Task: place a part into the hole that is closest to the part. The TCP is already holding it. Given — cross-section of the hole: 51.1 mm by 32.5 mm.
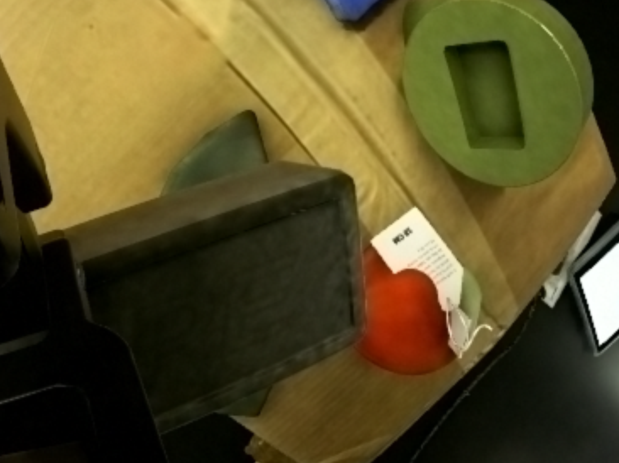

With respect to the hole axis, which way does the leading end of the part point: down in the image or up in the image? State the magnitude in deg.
2° down
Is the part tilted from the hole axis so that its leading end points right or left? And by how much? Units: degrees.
16° right
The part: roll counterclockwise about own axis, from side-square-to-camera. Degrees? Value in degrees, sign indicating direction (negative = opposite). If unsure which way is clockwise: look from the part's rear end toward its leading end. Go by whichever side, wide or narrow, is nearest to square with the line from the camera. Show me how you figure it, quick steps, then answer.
Across its leading end, its midline runs from x=320, y=165 to x=341, y=317
Square to the camera, that would run from x=299, y=170 to x=362, y=322
So it's rolled about 27° clockwise
So: -27
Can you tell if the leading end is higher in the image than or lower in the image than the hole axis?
higher
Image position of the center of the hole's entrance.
x=486, y=97
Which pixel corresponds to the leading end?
x=332, y=246
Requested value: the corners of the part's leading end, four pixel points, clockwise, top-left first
x=289, y=160, x=356, y=172, x=373, y=336, x=313, y=301
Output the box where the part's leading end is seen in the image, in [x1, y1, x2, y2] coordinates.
[289, 160, 373, 336]
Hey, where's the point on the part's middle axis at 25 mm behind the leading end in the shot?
x=258, y=277
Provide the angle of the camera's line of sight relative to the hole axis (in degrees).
30
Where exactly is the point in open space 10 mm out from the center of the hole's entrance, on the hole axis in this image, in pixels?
x=479, y=105
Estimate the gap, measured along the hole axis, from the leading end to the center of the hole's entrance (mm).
124.2
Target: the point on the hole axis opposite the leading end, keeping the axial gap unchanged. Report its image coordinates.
x=327, y=247
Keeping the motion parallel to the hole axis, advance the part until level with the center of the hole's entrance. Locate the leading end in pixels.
x=490, y=95
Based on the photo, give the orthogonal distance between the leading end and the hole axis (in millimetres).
2.5
